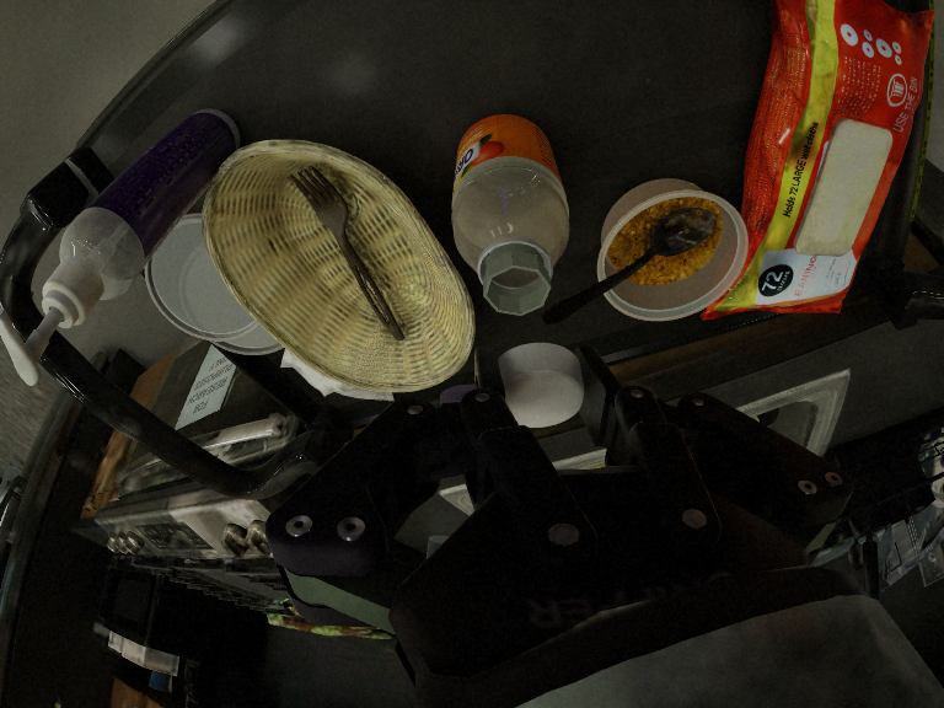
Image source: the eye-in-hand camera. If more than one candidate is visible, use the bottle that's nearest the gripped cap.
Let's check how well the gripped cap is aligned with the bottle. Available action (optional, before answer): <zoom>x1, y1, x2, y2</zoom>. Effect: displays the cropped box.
<zoom>430, 230, 630, 430</zoom>
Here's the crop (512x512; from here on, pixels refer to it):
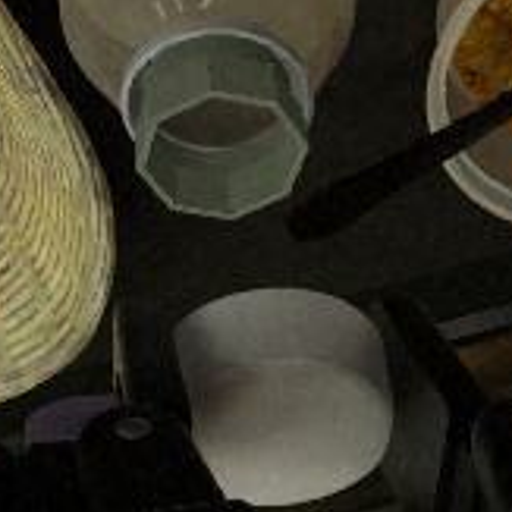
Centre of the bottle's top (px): (222, 158)
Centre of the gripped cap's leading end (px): (270, 367)
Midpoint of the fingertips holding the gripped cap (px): (263, 356)
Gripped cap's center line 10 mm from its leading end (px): (275, 421)
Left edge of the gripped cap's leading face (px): (154, 377)
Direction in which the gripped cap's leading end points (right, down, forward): [0.02, -0.74, 0.67]
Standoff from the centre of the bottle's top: 38 mm
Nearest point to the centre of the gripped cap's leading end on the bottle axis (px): (240, 337)
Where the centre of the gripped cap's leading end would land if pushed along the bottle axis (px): (249, 189)
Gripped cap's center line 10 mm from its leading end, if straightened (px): (276, 422)
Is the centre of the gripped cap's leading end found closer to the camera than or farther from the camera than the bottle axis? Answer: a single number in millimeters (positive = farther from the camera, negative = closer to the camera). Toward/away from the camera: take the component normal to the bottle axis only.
7
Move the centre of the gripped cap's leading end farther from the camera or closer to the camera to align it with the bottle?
Closer
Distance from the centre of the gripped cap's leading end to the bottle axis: 8 mm
